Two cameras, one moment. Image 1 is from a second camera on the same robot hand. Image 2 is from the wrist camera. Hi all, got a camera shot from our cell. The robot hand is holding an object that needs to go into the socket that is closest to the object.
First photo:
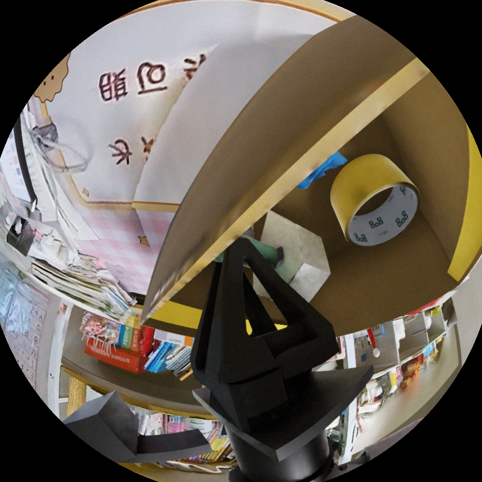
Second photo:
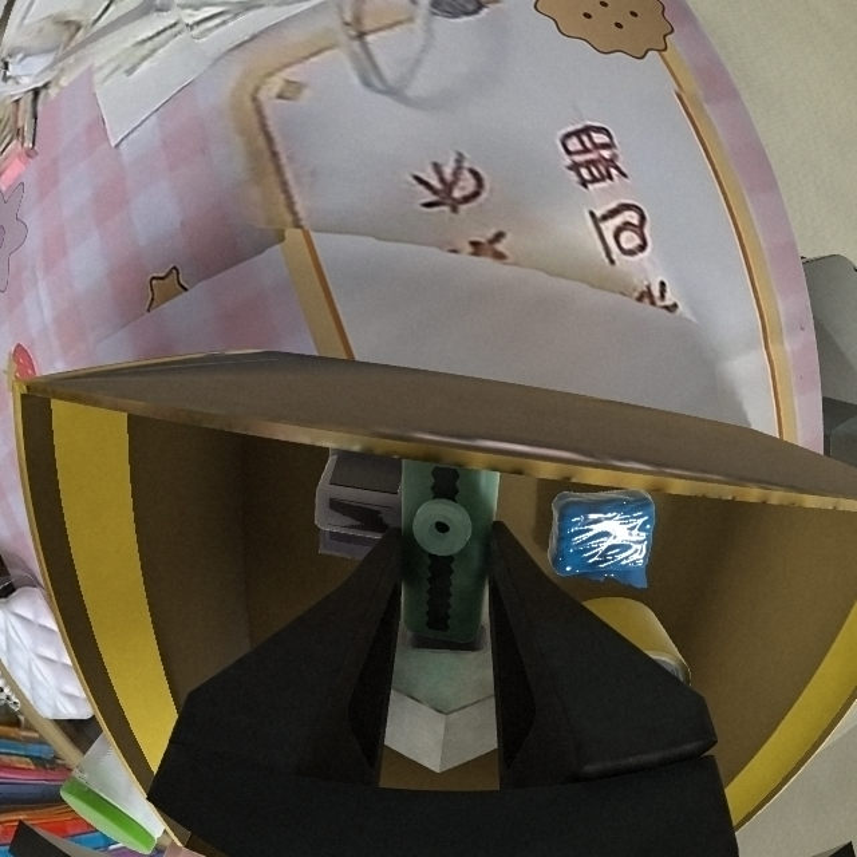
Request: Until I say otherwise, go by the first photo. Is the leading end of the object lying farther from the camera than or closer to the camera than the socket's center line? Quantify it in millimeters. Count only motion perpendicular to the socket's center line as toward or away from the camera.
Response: Farther, 1.6 mm

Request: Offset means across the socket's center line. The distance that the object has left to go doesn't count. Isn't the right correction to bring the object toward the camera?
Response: Yes

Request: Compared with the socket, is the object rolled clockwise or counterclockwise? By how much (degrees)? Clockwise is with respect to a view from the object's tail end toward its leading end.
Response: Clockwise, 12.7°
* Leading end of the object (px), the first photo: (269, 260)
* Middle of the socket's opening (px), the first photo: (273, 260)
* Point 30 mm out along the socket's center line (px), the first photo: (238, 248)
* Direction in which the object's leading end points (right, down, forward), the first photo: [0.87, 0.32, 0.37]
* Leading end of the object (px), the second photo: (442, 629)
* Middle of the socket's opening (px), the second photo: (447, 635)
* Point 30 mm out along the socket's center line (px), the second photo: (454, 554)
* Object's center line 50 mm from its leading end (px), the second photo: (451, 481)
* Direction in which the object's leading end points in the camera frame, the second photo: [-0.04, 0.98, 0.22]
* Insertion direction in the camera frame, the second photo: [-0.04, 0.98, 0.22]
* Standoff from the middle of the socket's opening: 2.0 mm
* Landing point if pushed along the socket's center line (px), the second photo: (441, 634)
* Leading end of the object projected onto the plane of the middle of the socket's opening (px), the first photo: (271, 261)

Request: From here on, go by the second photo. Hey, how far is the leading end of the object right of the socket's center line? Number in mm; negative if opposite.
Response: -1.8

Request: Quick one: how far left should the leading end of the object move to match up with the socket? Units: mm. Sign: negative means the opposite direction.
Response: -1.8
